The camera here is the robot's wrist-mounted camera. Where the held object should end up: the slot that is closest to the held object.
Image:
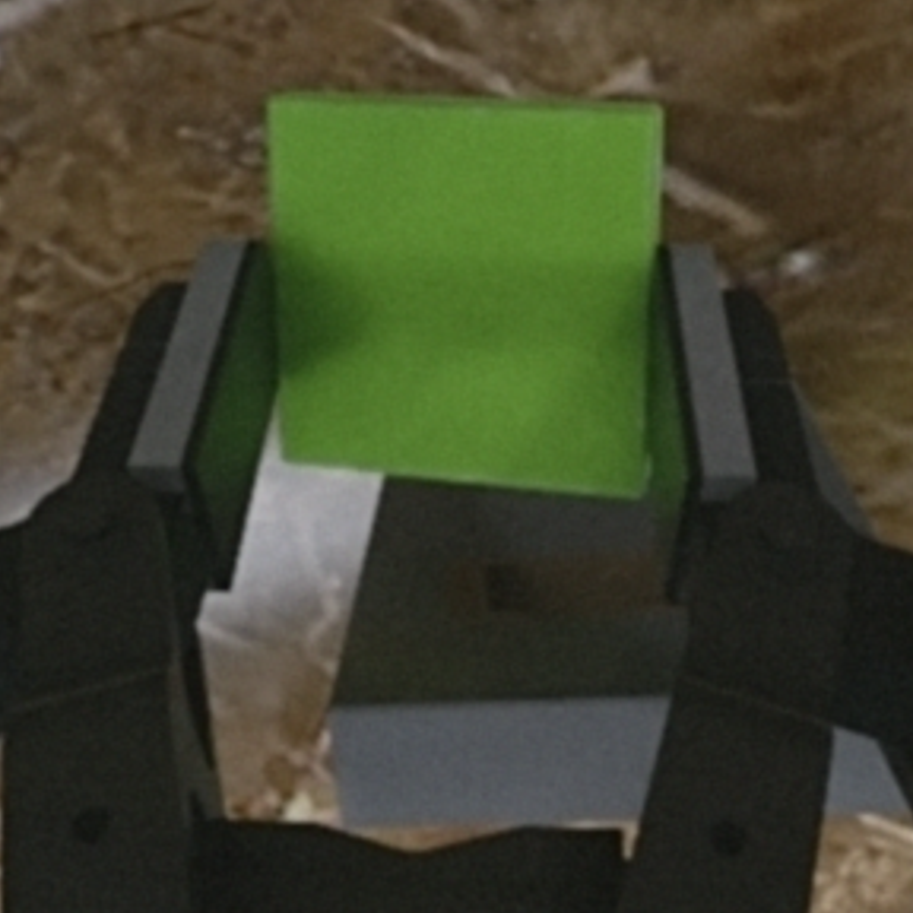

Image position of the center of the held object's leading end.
(463,469)

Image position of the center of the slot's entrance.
(654,581)

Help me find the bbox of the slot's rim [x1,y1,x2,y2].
[480, 551, 840, 612]

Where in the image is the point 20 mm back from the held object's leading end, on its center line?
(464,323)

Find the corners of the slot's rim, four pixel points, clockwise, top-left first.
(483,564), (818,551), (840,599), (480,612)

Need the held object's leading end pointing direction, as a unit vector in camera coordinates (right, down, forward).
[-0.01, 0.97, 0.24]

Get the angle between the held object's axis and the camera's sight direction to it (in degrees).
67°

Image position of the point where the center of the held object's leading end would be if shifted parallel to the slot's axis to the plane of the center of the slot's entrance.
(476,626)

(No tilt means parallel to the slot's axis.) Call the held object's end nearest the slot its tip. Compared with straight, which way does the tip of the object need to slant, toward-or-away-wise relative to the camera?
Away from the camera

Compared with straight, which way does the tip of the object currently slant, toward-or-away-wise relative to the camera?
Toward the camera

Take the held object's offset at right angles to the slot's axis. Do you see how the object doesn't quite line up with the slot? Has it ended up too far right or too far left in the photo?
It's ended up too far left.

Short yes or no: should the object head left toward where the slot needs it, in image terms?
No

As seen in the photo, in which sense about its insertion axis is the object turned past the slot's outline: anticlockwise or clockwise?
clockwise

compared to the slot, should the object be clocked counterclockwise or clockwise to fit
counterclockwise

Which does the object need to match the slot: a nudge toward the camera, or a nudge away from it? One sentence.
It needs a nudge away from the camera.

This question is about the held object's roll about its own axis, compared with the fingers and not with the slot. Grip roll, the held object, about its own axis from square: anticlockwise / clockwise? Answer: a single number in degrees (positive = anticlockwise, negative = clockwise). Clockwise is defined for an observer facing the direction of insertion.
-11
